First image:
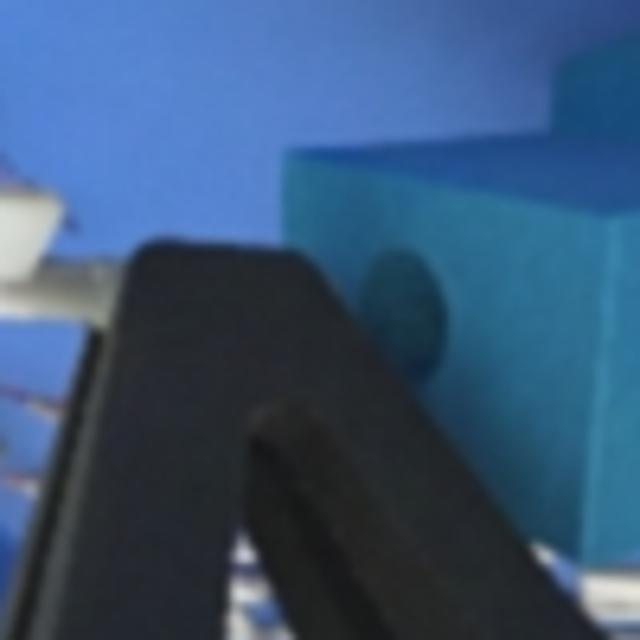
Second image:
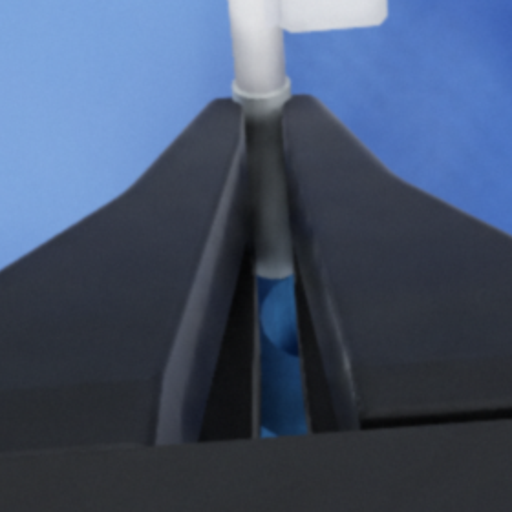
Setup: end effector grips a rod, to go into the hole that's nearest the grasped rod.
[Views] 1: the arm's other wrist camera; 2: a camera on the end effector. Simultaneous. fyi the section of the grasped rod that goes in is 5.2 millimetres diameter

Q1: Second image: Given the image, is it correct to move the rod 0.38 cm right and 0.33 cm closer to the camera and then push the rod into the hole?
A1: Not yet. Tilt the rod's back end 13° closer to the camera, pivoting on its leading end. Then make that move, and push it straight in.
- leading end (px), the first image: (326, 309)
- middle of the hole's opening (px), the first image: (401, 317)
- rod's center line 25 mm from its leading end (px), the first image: (23, 284)
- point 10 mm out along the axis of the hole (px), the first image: (297, 334)
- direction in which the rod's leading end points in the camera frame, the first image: [0.89, 0.04, 0.45]
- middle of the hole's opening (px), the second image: (319, 313)
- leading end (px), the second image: (275, 264)
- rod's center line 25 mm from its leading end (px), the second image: (258, 34)
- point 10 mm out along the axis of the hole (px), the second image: (315, 243)
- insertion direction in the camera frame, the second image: [0.00, 0.71, 0.70]
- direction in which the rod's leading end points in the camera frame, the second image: [0.03, 0.85, 0.53]
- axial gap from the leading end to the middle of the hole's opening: 0.36 cm
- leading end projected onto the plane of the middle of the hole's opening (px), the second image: (277, 289)
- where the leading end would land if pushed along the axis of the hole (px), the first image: (361, 303)
